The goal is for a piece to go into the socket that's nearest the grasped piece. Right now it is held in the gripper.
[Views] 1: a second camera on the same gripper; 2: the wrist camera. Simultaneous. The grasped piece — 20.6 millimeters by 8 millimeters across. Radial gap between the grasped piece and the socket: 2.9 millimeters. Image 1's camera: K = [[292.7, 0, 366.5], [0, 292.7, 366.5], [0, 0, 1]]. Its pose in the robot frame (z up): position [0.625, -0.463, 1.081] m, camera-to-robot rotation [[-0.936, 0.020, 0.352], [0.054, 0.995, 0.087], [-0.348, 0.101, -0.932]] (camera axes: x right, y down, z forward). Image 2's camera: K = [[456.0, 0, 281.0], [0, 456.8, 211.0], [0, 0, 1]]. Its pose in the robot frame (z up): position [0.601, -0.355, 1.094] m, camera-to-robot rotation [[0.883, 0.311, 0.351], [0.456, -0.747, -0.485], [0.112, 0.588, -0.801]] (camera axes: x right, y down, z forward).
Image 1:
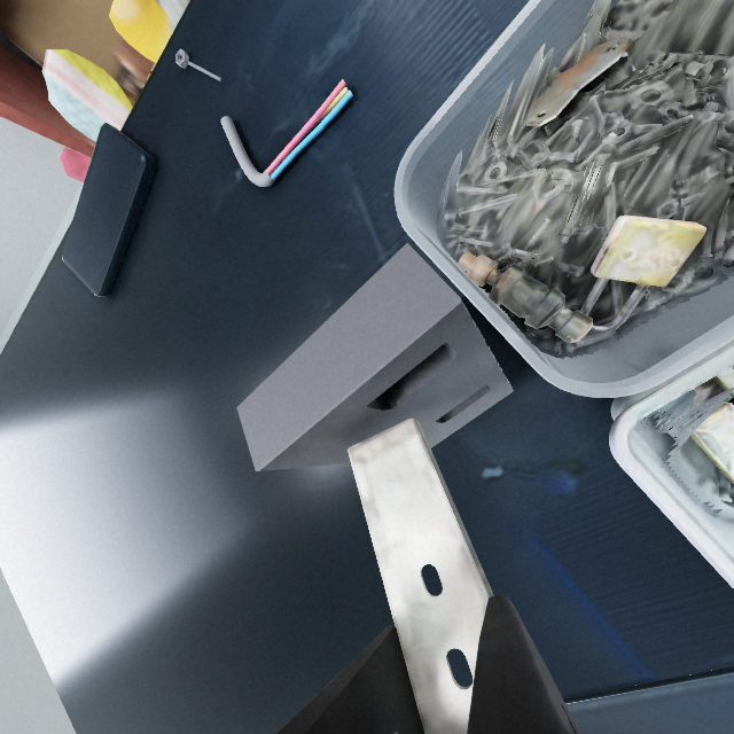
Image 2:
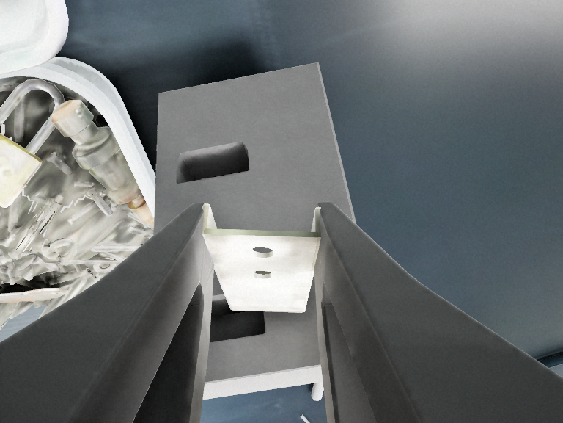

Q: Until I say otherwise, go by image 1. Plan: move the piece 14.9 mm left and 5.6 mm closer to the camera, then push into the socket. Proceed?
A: Not yet. That move goes the wrong way. Swing the piece's tail end 9° right and 4° farther from the camera, pivoting on its leading end. Twist it 9° counterclockwise, as seen from its tail end. Shift the piece 14.9 mm right and 5.6 mm closer to the camera. Then slide it straight in.
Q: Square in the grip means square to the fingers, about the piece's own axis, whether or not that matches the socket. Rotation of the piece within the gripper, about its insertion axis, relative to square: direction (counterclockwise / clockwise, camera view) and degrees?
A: clockwise, 3°
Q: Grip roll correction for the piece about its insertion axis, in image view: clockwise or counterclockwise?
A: counterclockwise
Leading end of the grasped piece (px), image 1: (384, 435)
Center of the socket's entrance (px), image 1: (414, 381)
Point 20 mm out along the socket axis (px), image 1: (459, 445)
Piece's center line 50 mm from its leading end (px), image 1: (470, 681)
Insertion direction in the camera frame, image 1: [-0.46, -0.75, 0.48]
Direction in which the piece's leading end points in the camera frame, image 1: [-0.29, -0.80, 0.53]
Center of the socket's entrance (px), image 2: (218, 317)
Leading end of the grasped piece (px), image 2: (268, 297)
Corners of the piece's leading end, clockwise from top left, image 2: (232, 282), (305, 285), (304, 312), (230, 310)
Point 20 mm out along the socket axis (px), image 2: (198, 292)
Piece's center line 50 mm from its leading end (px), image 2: (262, 225)
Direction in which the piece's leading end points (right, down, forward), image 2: [-0.01, 0.43, 0.90]
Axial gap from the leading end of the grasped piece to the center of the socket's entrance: 6.8 mm
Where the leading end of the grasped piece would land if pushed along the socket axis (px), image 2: (271, 305)
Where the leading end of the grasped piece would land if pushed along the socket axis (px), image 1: (372, 415)
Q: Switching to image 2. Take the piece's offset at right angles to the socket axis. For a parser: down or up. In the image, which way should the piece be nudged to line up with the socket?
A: down
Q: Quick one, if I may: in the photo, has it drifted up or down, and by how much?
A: Up, 2.7 mm
